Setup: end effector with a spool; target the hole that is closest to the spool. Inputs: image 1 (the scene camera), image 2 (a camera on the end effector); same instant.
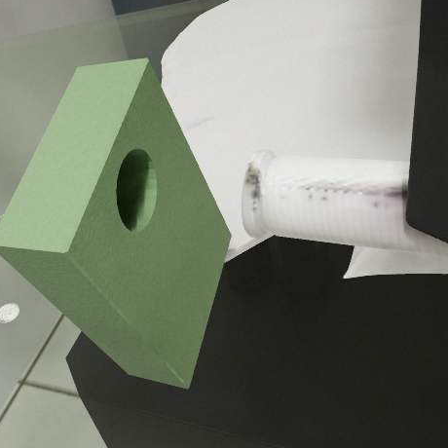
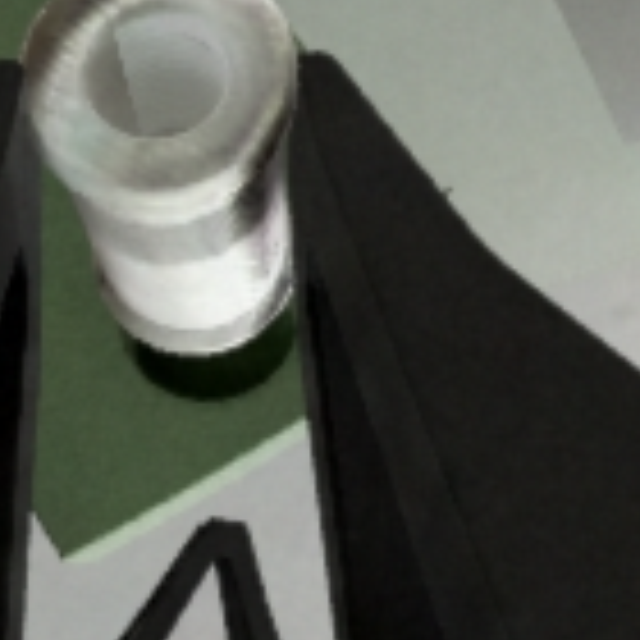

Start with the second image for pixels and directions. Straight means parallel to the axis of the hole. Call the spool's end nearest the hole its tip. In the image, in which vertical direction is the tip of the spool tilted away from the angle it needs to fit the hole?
Down

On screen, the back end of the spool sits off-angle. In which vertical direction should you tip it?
Down
